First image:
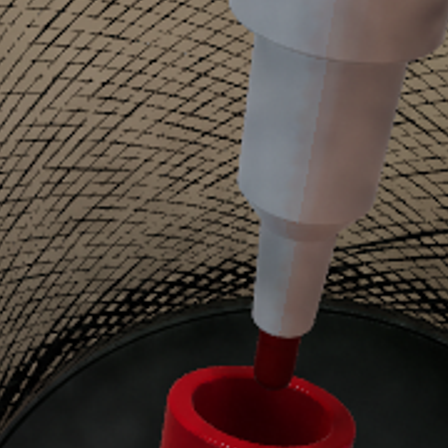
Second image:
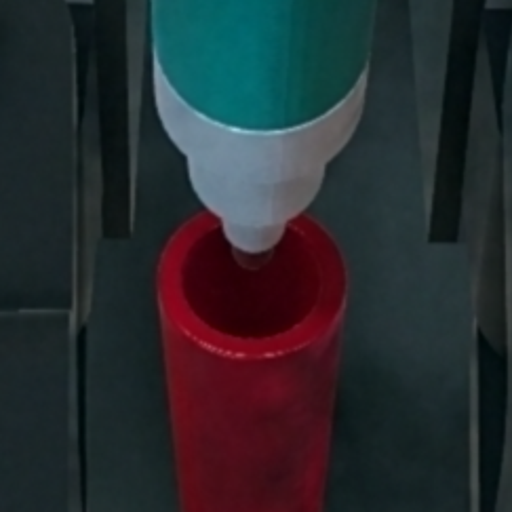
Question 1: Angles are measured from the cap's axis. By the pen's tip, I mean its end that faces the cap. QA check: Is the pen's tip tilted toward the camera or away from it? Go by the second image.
The tip is tilted 12° away from the camera.
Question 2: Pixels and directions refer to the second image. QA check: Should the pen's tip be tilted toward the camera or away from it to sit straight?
The tip should be tilted 12° toward the camera.
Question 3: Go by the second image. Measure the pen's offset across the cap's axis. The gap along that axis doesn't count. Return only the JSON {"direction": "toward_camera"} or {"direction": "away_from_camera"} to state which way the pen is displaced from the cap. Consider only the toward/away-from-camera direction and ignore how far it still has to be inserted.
{"direction": "away_from_camera"}
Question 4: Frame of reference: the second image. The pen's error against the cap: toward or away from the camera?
Away
